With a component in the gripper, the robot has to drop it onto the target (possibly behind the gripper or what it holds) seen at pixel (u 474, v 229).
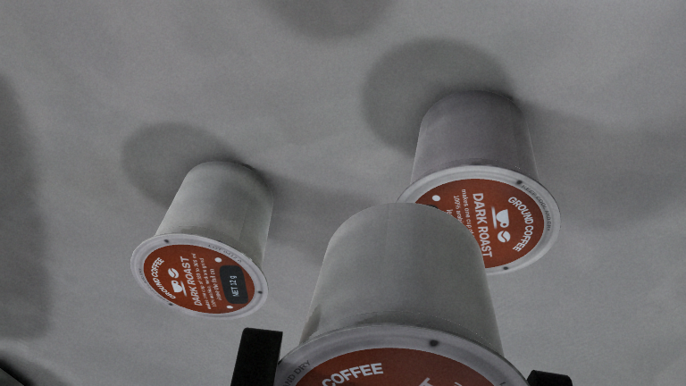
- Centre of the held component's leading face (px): (403, 263)
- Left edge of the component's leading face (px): (325, 262)
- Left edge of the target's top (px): (401, 226)
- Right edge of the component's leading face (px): (482, 264)
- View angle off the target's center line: 48.4°
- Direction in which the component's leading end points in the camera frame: [0.10, -0.57, 0.81]
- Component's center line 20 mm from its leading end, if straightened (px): (397, 335)
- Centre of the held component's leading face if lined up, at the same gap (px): (475, 336)
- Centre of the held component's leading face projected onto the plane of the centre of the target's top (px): (412, 155)
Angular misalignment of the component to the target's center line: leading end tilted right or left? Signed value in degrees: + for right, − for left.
-2.4
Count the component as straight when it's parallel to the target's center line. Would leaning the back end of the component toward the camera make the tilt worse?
Yes
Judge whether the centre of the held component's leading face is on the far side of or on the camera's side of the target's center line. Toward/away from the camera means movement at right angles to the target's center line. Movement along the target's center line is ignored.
Camera's side
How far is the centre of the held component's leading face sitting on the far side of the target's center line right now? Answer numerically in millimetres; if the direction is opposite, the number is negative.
-29.5
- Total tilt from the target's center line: 10.8°
